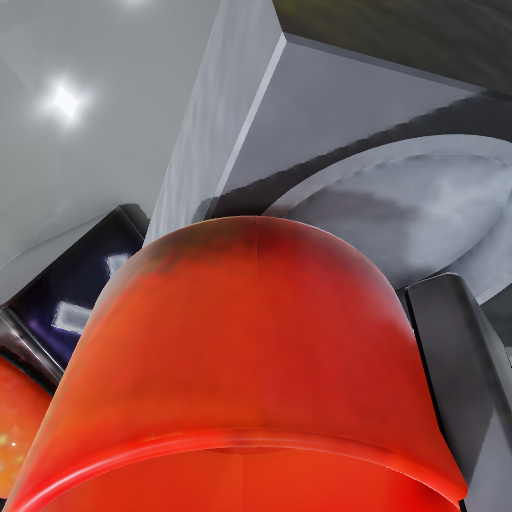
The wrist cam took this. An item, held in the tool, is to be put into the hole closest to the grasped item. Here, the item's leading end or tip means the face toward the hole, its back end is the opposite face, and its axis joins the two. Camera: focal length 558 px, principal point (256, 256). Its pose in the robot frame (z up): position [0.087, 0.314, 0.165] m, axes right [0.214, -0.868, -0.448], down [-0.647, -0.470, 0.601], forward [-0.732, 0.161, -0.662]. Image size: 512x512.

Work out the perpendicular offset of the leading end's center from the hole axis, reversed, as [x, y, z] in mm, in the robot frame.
[7.0, -23.5, -17.2]
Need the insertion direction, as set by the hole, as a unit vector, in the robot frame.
[0.02, 0.59, -0.80]
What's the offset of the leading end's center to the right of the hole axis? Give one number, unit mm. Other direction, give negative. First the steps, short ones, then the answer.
Leading end at (247, 346), hole at (391, 264)
Gap along the axis ≈ 13.2 mm
Pushed straight in, it lands at (237, 284)
Its miss has a component of 153.3 px to the left
Scale that way ≈ 5.24 px/mm
Offset = 153.3 / 5.24 = 29.3 mm
Answer: -29.3
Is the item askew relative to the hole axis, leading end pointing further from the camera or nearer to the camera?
Further
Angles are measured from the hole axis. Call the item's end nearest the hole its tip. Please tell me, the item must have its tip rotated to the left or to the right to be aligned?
To the left.
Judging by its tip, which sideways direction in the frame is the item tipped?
Right
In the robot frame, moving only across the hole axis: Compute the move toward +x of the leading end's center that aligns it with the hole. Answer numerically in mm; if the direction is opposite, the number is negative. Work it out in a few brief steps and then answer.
Move to the right ≈ 29.2 mm, along [0.44, -0.73, -0.52]
Move further from the camera ≈ 6.6 mm, along [-0.90, -0.35, -0.28]
x: 29.2 × 0.44 + 6.6 × -0.9 = 6.9 mm
Answer: 6.9
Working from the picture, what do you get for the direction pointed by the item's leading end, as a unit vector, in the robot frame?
[-0.28, 0.40, -0.87]
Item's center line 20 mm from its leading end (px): (248, 438)
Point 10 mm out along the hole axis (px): (407, 307)
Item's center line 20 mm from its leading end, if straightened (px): (266, 460)
